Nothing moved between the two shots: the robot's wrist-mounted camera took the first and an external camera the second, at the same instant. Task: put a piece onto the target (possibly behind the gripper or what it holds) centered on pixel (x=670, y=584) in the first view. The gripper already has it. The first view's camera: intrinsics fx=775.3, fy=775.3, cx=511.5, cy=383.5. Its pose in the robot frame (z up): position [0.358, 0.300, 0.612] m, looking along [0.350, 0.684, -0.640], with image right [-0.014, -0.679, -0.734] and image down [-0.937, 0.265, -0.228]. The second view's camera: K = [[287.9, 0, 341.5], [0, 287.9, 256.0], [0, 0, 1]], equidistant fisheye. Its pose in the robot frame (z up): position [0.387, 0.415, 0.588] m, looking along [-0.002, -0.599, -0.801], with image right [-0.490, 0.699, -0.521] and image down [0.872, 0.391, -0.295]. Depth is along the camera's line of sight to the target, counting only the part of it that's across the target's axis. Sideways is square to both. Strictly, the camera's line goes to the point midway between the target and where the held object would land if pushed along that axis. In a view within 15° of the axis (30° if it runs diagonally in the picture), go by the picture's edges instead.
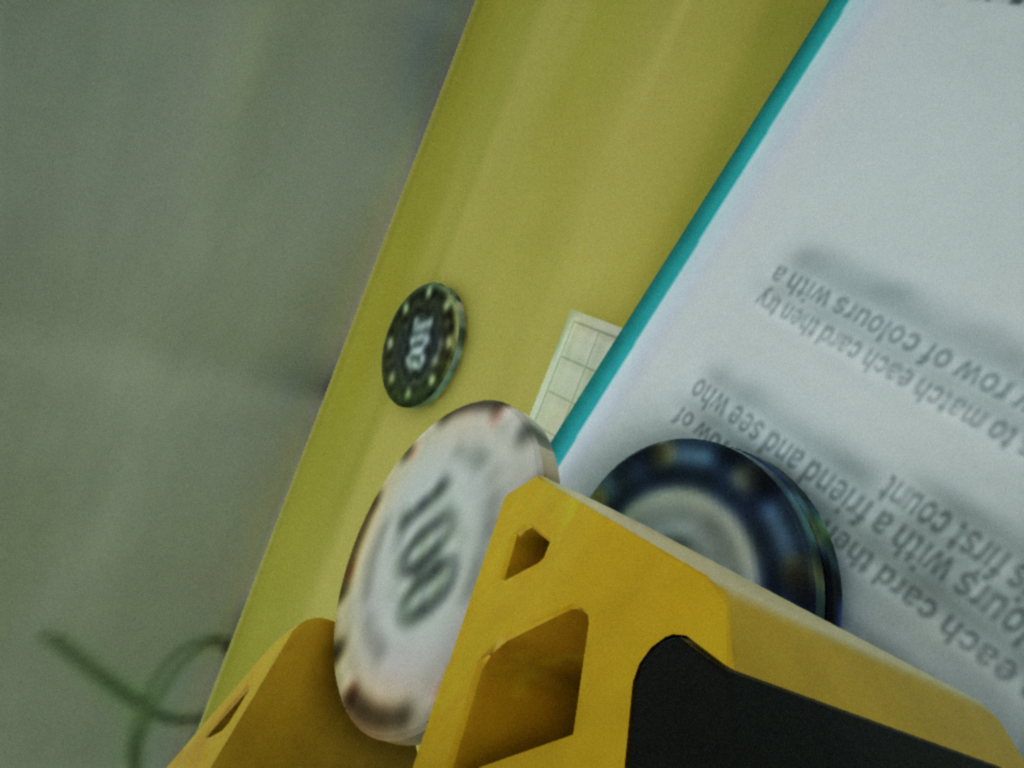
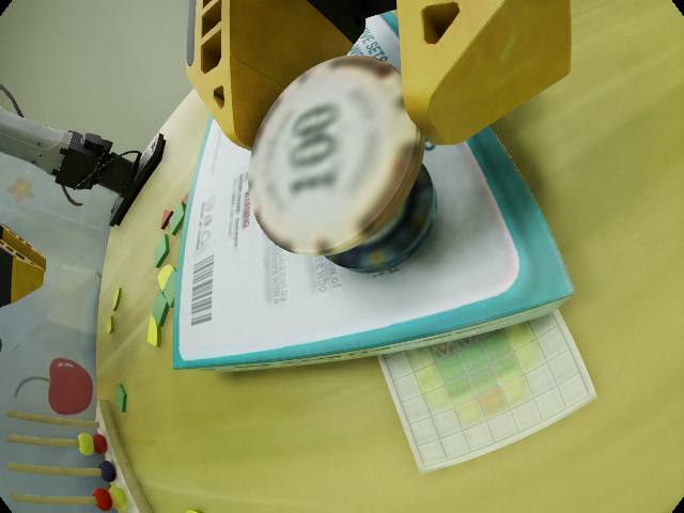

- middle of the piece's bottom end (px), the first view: [447, 563]
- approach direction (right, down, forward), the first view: [0.73, 0.23, 0.64]
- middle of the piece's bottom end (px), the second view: [325, 150]
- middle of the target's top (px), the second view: [365, 201]
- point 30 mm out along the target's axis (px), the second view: [300, 141]
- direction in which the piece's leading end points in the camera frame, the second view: [0.58, 0.05, 0.81]
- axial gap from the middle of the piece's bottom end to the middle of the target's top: 30.6 mm
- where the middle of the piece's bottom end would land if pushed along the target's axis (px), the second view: [389, 215]
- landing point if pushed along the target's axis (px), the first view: [615, 580]
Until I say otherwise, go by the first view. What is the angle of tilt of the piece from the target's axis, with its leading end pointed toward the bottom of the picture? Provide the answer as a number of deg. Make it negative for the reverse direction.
13
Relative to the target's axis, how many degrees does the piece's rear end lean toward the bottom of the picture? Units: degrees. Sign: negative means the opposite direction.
-13
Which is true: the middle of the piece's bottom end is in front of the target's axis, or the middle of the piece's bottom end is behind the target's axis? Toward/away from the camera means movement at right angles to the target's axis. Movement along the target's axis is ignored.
behind
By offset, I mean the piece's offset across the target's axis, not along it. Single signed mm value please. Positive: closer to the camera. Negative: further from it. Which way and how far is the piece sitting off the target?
-9.7
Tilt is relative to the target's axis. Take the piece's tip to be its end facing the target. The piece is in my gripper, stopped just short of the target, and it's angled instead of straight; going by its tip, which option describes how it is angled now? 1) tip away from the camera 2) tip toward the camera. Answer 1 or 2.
2
